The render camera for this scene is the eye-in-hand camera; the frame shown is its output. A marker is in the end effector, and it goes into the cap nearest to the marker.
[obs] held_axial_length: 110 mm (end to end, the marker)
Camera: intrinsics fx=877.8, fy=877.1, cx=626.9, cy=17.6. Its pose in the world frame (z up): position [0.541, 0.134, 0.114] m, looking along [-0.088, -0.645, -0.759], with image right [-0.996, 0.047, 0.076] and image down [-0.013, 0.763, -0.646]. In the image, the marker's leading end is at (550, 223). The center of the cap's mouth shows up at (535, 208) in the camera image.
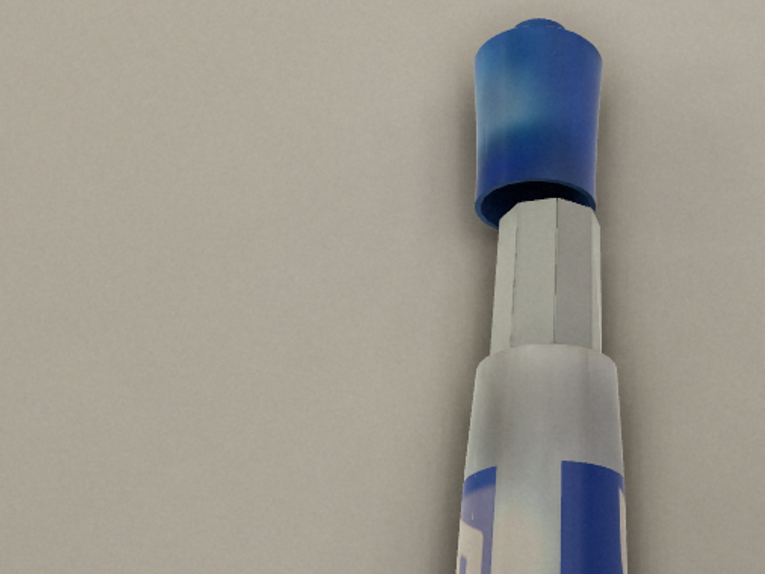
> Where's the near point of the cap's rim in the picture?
(535, 180)
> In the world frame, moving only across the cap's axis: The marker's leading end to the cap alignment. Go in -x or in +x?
+x
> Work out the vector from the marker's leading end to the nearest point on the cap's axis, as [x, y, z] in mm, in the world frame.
[1.9, 0.0, -0.4]
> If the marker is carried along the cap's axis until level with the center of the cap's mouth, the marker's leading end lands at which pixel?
(550, 207)
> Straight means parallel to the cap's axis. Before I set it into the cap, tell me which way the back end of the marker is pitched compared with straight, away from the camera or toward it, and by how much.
Toward the camera by 2°
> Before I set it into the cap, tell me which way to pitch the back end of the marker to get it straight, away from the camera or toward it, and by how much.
Away from the camera by 2°
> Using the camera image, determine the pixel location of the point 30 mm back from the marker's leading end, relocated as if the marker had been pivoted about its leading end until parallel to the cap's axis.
(547, 480)
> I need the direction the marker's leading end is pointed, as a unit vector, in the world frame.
[-0.01, -1.00, -0.03]
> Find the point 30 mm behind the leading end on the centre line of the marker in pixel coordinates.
(543, 477)
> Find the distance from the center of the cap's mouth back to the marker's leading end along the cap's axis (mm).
2.3 mm
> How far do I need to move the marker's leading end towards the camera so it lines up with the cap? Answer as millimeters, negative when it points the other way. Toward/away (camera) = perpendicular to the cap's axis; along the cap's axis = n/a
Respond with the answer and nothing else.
-0.4
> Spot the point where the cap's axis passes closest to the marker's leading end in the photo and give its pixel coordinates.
(535, 224)
